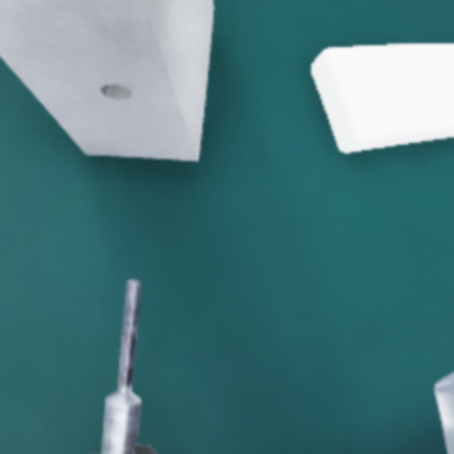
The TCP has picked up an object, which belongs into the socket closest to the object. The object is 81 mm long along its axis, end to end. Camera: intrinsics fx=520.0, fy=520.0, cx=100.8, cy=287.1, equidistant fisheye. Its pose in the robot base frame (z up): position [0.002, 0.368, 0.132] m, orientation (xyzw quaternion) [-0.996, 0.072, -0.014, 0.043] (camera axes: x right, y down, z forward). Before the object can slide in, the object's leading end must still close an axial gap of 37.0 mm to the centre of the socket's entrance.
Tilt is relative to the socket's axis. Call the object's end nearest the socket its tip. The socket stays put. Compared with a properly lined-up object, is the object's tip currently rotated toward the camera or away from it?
The tip is rotated 10.6° toward the camera.
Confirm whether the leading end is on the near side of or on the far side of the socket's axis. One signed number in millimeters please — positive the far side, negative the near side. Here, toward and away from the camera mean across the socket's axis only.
-12.5
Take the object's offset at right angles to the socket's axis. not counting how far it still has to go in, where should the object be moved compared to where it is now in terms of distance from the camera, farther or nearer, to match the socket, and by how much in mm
farther, 12.5 mm
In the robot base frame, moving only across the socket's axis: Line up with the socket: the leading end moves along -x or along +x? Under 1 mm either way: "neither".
-x
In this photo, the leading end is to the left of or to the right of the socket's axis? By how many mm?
Right, 8.0 mm
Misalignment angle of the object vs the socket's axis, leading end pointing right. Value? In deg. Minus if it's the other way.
-4.4
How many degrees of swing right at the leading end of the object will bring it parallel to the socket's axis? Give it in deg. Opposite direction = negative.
+4.4
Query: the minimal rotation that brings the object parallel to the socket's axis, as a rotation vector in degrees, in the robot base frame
[-10, 3, -5]
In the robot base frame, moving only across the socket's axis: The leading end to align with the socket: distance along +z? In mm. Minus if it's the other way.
-12.7
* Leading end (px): (134, 280)
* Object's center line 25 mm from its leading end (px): (120, 433)
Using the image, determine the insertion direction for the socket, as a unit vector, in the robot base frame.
[0.30, 0.95, 0.00]
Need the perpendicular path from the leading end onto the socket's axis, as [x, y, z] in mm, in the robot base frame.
[-7.4, 2.3, -12.7]
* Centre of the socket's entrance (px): (116, 92)
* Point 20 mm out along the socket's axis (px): (100, 188)
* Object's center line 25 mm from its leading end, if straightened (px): (108, 440)
